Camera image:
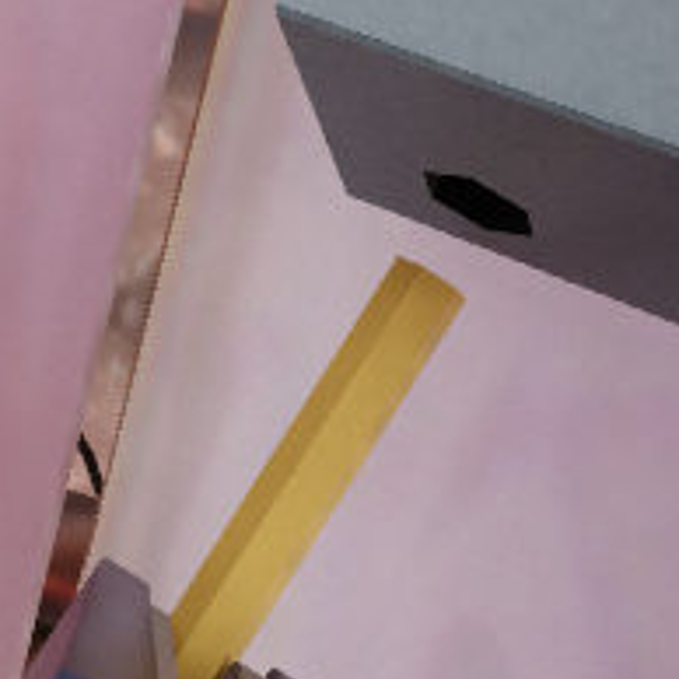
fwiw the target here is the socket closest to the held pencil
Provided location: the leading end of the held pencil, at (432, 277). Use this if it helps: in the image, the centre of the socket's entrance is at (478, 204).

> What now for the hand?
Swing the held pencil's tail end 4.7 deg right and 10.7 deg towards the camera, pivoting on its leading end. Shift the held pencil 2.7 mm towards the camera. Then guide it straight in.
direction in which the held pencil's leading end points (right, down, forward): [0.54, -0.84, 0.08]
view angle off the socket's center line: 70.4 deg
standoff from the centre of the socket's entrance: 6.1 mm
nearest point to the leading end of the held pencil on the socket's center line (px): (443, 271)
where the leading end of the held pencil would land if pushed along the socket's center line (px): (466, 211)
